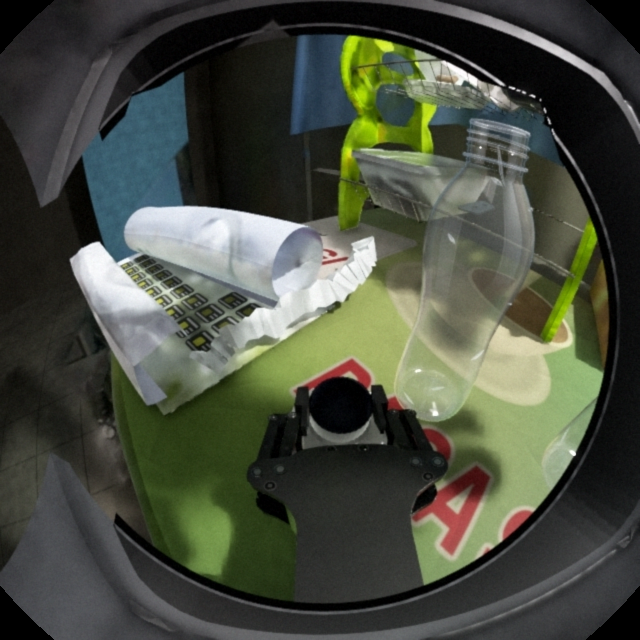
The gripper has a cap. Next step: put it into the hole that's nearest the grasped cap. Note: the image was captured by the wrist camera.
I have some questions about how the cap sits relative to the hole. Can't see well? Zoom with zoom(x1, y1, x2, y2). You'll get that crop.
zoom(290, 360, 420, 490)
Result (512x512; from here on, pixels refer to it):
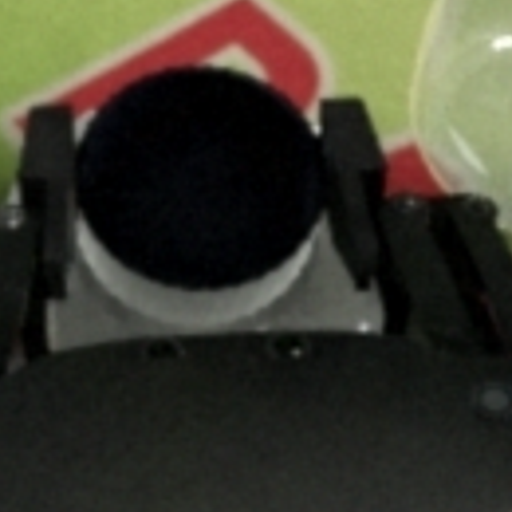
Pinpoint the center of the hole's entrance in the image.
(194, 233)
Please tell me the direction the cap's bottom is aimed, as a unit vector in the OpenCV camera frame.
[0.01, 0.68, 0.74]
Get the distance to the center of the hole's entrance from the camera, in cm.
20.1 cm
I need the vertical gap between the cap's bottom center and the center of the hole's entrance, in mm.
5.9
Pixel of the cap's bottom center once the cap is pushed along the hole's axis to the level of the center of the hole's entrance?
(193, 237)
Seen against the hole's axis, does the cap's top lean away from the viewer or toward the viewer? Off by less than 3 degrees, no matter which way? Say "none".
toward
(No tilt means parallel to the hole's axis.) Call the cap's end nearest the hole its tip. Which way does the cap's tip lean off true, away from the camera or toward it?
Away
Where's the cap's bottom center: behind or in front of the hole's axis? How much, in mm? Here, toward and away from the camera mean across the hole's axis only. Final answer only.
0.8 mm in front
